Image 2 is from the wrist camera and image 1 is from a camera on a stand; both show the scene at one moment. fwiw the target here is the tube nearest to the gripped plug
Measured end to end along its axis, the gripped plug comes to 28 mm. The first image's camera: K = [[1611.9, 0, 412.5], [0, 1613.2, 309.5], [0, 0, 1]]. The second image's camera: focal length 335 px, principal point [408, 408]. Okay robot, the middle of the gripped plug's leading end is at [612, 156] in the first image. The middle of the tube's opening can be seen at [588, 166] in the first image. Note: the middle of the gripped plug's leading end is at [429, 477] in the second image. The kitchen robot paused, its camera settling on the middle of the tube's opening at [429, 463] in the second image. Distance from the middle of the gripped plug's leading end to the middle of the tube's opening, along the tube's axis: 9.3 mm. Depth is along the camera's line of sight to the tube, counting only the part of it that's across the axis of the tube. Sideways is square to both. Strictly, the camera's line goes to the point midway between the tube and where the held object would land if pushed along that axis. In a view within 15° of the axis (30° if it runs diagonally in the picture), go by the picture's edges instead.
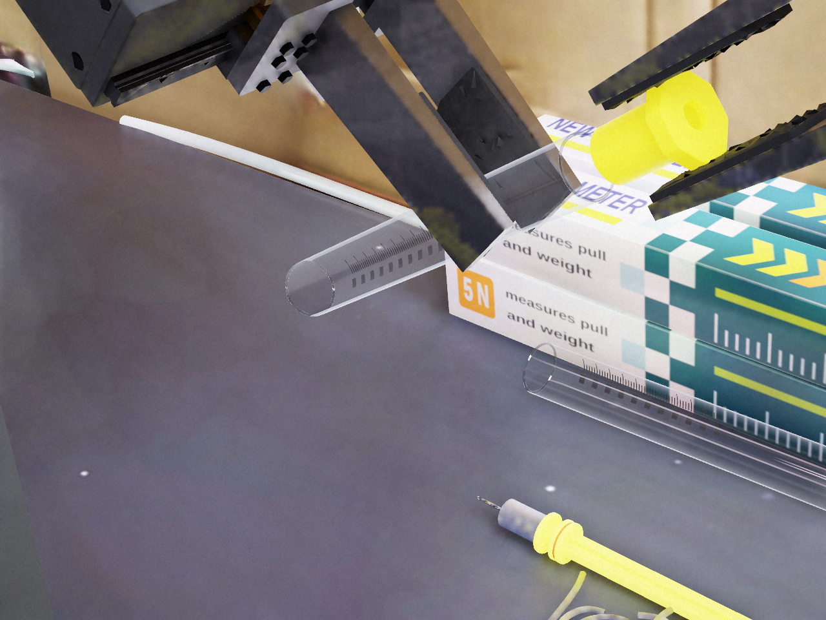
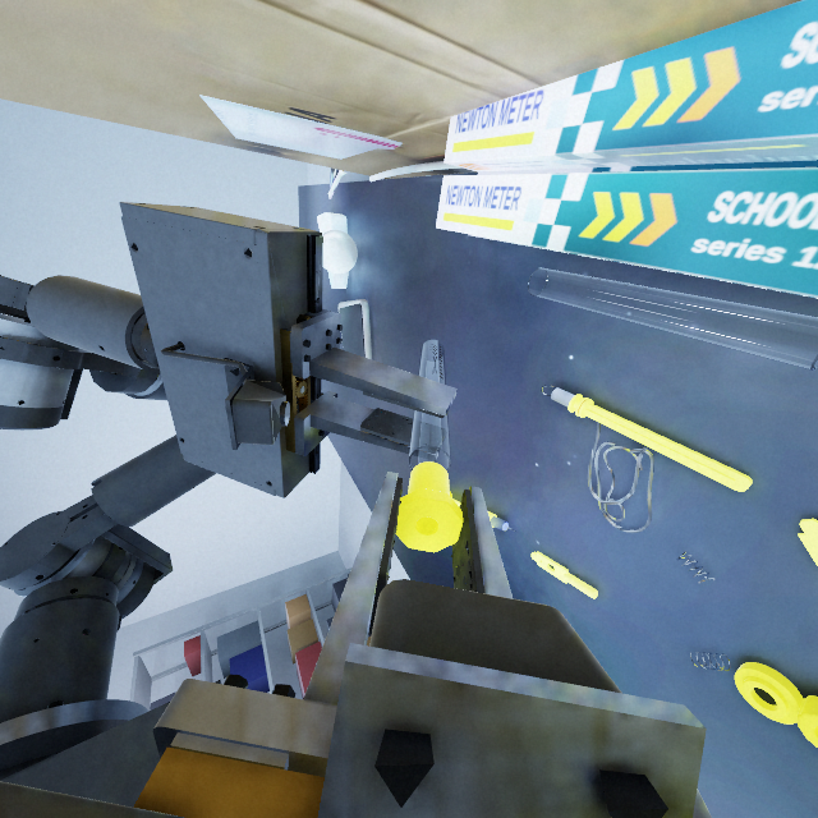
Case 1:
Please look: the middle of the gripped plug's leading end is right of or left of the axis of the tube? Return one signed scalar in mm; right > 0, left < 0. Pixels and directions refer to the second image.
0
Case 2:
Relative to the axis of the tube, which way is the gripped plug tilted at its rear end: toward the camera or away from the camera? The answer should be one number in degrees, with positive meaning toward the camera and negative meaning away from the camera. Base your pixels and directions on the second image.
6
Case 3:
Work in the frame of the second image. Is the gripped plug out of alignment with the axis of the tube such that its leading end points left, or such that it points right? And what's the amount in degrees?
1° right
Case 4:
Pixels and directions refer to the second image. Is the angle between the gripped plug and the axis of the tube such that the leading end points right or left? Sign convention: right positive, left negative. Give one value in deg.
1
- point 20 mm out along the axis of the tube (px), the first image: [640, 143]
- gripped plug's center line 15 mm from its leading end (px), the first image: [654, 134]
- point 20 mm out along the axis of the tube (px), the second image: [428, 495]
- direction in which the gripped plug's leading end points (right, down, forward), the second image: [0.08, -0.40, 0.91]
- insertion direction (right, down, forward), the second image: [0.07, -0.50, 0.86]
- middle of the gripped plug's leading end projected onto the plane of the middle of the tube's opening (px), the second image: [429, 463]
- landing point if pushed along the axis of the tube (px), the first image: [588, 166]
